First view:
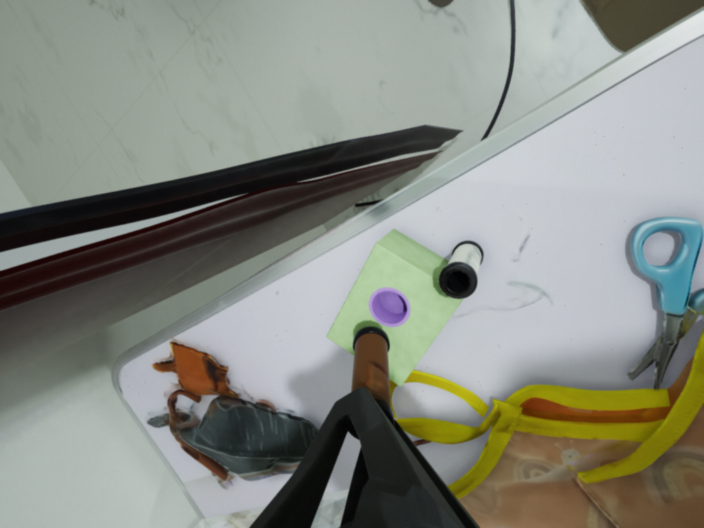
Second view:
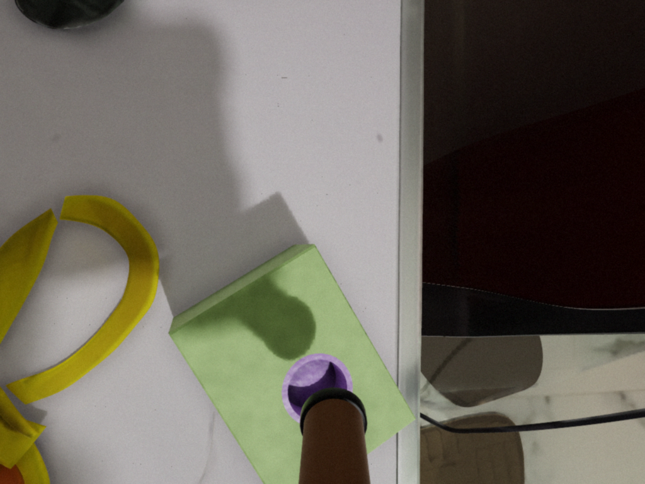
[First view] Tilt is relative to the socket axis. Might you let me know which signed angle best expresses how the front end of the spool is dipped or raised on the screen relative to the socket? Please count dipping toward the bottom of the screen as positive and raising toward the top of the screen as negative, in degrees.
-4°
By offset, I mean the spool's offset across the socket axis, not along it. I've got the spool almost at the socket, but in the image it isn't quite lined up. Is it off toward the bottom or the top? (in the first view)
bottom
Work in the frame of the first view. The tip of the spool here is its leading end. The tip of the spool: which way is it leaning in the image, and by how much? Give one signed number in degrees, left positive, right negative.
19°
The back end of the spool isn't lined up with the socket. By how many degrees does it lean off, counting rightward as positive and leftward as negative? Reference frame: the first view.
+19°
